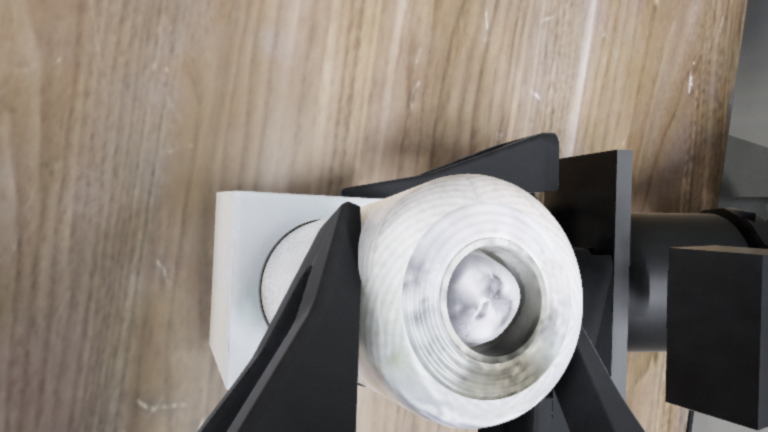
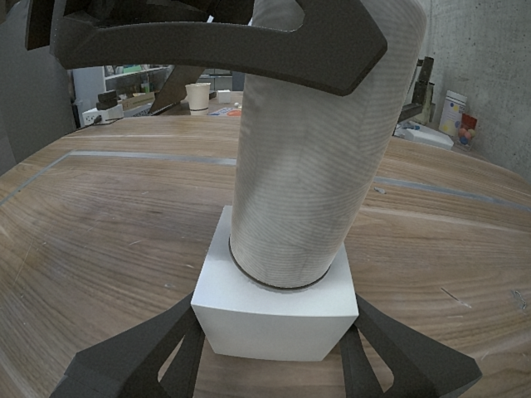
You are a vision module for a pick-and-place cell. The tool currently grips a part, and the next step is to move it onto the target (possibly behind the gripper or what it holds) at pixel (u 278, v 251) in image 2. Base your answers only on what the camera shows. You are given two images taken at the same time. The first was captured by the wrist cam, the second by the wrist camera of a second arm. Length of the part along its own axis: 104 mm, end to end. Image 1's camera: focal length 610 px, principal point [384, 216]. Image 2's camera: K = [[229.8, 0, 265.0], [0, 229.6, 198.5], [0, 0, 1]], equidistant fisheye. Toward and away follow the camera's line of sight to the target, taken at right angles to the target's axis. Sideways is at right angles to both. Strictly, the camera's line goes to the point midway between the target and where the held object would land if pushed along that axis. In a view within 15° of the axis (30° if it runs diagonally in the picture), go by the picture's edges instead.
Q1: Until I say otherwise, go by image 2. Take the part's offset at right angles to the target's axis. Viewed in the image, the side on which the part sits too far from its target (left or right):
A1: Right

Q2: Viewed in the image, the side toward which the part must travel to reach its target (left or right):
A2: Left

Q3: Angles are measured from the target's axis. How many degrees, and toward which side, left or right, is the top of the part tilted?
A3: 7 degrees, right
